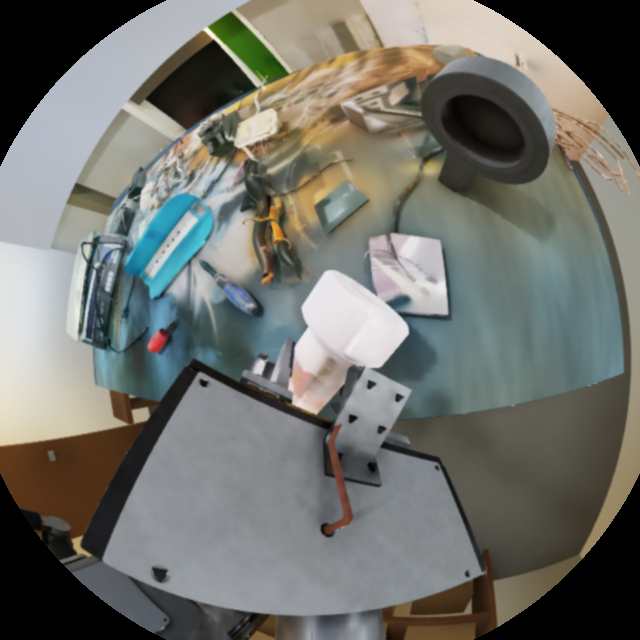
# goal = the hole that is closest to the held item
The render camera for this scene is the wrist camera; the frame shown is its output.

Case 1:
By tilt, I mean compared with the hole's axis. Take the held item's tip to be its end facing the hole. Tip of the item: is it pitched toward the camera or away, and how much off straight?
Toward, 7°
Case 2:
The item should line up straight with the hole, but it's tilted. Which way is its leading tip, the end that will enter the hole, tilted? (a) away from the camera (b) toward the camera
b
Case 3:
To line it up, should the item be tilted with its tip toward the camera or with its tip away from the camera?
Tilt it 7° with its tip away from the camera.
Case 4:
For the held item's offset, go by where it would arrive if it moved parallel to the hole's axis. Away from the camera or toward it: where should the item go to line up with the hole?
Toward it
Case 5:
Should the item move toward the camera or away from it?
toward
